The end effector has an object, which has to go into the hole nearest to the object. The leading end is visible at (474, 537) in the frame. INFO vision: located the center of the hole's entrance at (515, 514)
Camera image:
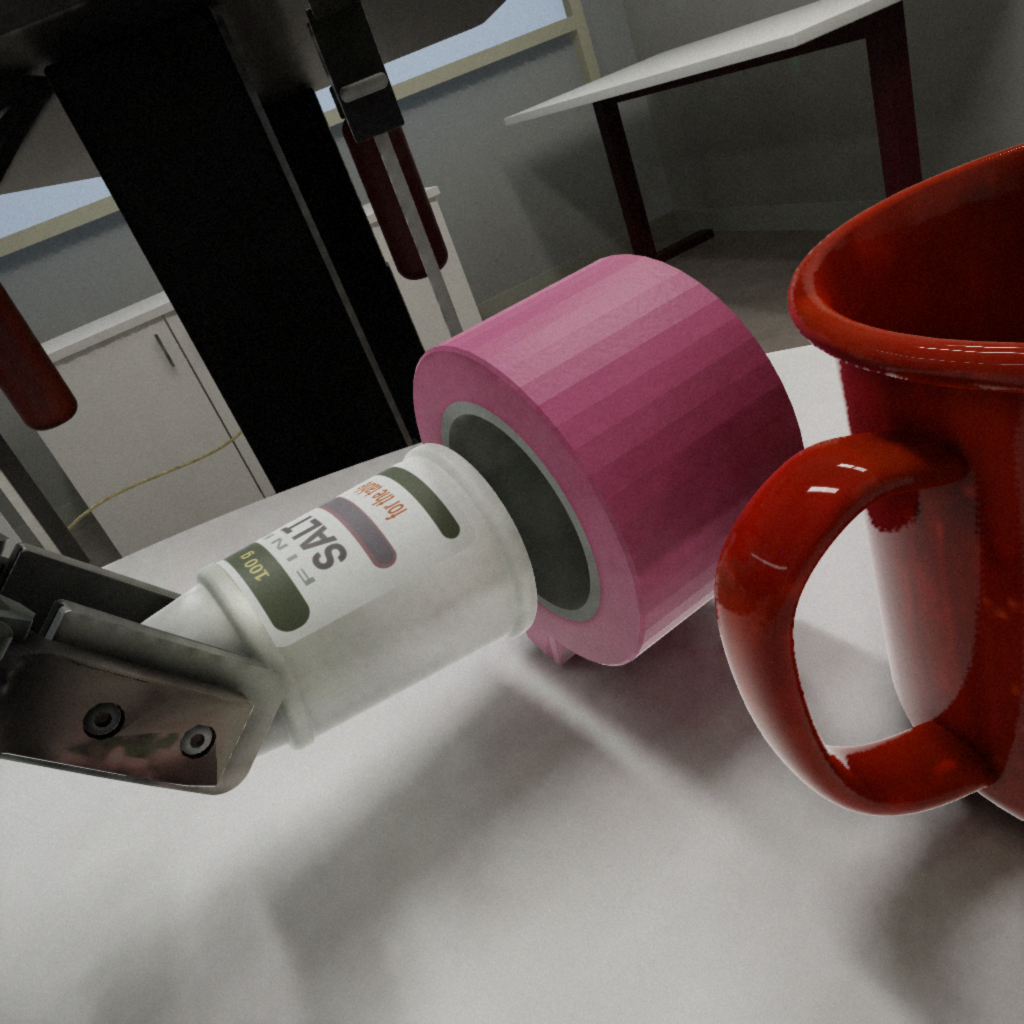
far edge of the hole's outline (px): (485, 534)
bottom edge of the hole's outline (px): (576, 609)
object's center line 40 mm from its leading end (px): (304, 634)
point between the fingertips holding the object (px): (223, 686)
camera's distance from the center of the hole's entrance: 16.5 cm
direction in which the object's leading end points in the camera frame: [0.79, -0.45, 0.42]
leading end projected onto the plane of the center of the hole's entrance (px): (498, 522)
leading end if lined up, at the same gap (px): (489, 531)
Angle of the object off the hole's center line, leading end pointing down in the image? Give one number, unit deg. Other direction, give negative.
3
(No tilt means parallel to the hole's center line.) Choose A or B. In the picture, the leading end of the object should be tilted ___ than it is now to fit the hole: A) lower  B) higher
B
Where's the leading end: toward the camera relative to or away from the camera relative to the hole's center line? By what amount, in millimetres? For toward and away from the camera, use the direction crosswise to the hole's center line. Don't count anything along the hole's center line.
away, 11 mm
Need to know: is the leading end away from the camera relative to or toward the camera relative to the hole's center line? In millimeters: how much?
away, 11 mm
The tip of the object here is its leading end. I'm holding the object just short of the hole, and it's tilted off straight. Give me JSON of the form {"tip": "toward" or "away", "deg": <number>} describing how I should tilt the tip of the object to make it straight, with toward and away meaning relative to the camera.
{"tip": "toward", "deg": 4}
